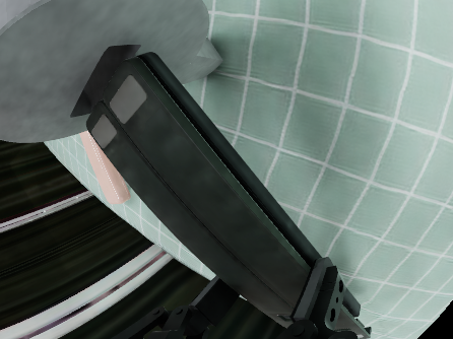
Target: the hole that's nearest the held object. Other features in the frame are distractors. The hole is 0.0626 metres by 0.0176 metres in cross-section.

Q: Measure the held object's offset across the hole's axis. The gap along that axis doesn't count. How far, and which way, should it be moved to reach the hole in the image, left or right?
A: 4.7 mm left
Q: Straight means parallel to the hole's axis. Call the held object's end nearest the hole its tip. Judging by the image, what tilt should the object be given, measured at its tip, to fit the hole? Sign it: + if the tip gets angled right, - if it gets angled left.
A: 10.5°
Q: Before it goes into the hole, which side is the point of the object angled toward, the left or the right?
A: It's angled toward the left.
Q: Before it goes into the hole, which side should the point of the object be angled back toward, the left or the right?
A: It should be angled back toward the right.
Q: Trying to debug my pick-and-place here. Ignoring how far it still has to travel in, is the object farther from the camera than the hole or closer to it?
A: Closer
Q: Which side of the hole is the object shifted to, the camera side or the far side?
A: The camera side, 3.5 mm.
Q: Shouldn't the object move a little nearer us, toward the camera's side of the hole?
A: No
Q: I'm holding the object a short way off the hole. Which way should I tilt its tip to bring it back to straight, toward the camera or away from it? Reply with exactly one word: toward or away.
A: away
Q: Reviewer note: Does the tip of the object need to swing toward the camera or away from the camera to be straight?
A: The tip needs to swing 5.9° away from the camera.
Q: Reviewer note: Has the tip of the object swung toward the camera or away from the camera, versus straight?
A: The tip has swung 5.9° toward the camera.
